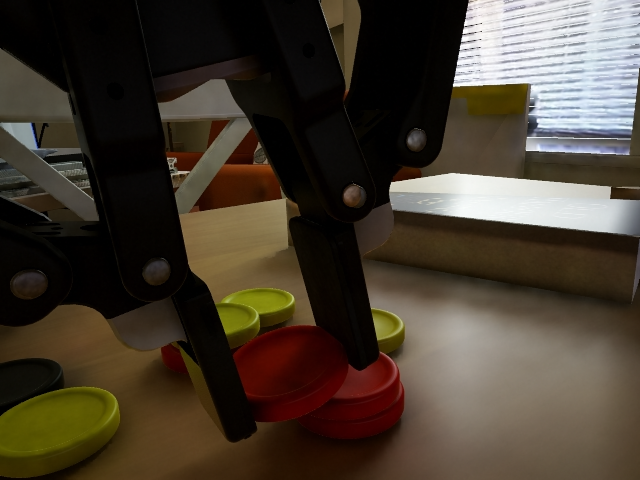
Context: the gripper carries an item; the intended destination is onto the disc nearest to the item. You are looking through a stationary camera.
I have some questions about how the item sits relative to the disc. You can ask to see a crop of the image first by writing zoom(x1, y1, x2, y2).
zoom(70, 100, 450, 480)
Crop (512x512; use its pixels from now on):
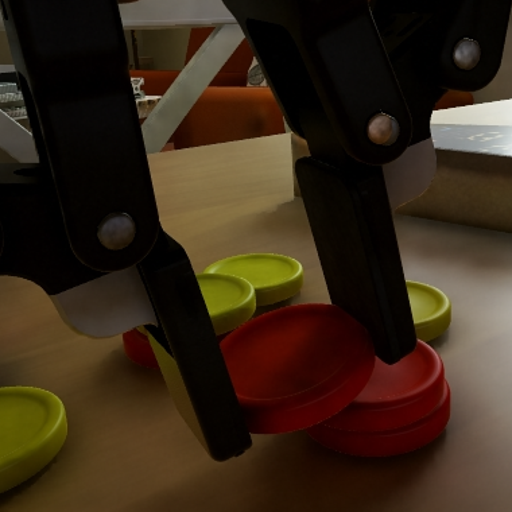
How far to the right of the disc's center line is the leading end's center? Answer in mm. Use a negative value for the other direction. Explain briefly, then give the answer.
Leading end at (293, 374), disc at (365, 362)
Gap along the axis ≈ 4.2 mm
Pushed straight on, it lands at (294, 394)
Its miss has a component of 72.5 px to the left
Scale that way ≈ 5.07 px/mm
Offset = 72.5 / 5.07 = 14.3 mm
Final answer: -14.3
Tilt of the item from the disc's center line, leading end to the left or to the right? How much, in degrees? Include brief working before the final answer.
Leading end at (293, 374)
10 mm back along its center line: (279, 330)
If it were straight, that would be at (290, 325)
The difference has a component of 10.2 px to the left
At about 5.48 px/mm, that's 10.2 / 5.48 = 1.9 mm
Its rear end leans asin(1.9 / 10) = 11° that way, so its leading end points to the right
Final answer: Right, 11 degrees
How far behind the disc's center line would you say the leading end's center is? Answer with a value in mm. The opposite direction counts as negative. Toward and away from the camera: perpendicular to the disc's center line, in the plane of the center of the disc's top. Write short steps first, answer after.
Leading end at (293, 374), disc at (365, 362)
Gap along the axis ≈ 4.2 mm
Pushed straight on, it lands at (294, 394)
Its miss has a component of 28.0 px toward the viewer
Scale that way ≈ 2.67 px/mm
Offset = 28.0 / 2.67 = 10.5 mm
Final answer: -10.5
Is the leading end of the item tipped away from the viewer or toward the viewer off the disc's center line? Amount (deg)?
Away, 7 degrees
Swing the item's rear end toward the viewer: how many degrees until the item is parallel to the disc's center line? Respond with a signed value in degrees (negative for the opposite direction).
-7
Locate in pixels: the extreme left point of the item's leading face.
(211, 391)
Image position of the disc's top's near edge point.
(372, 406)
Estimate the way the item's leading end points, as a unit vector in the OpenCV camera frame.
[0.22, 0.90, 0.36]
